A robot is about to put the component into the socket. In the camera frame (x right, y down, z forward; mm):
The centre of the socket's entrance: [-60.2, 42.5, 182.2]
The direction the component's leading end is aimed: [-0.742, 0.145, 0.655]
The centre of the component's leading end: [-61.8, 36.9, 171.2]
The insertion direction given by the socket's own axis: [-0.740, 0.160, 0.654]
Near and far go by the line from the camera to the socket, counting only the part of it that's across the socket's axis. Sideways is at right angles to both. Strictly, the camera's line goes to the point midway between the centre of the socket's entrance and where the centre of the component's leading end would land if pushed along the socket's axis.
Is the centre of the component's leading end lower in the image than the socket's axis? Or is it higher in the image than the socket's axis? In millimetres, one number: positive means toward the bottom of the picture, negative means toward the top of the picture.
-3.2
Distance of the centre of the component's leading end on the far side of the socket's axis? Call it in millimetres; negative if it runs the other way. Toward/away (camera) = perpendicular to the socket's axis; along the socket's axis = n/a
-9.8
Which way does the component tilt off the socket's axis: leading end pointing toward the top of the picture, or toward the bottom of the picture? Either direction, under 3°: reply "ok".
ok
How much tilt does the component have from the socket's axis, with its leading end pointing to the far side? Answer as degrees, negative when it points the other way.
0
